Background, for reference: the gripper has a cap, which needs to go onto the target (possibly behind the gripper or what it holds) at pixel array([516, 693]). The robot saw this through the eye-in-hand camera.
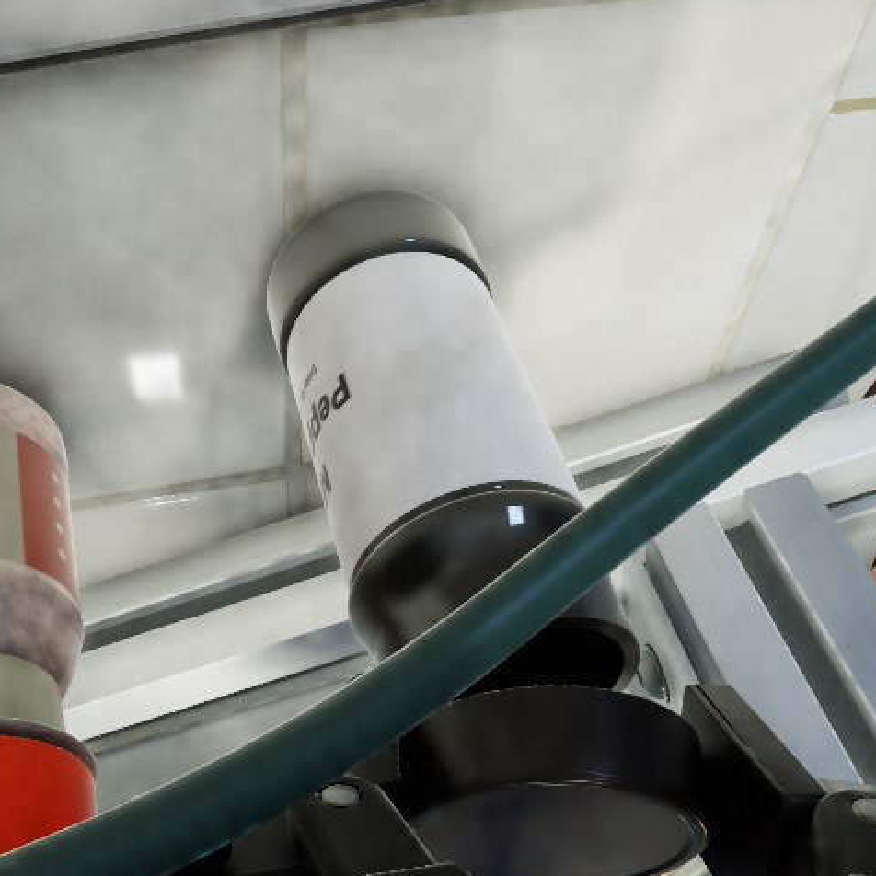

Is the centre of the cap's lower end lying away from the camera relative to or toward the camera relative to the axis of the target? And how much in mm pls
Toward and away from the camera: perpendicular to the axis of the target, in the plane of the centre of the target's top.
toward, 0.3 mm
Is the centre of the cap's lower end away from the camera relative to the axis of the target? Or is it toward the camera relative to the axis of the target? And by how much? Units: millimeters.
toward, 0.3 mm
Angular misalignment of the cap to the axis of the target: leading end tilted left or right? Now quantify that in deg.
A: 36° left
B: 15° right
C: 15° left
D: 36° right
B
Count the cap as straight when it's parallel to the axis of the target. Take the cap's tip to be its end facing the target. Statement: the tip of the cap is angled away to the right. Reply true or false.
true
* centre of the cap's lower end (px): [542, 756]
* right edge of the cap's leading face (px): [700, 742]
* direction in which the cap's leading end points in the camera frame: [0.06, -0.85, 0.53]
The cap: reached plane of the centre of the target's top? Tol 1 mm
no
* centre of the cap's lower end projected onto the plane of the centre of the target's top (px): [518, 692]
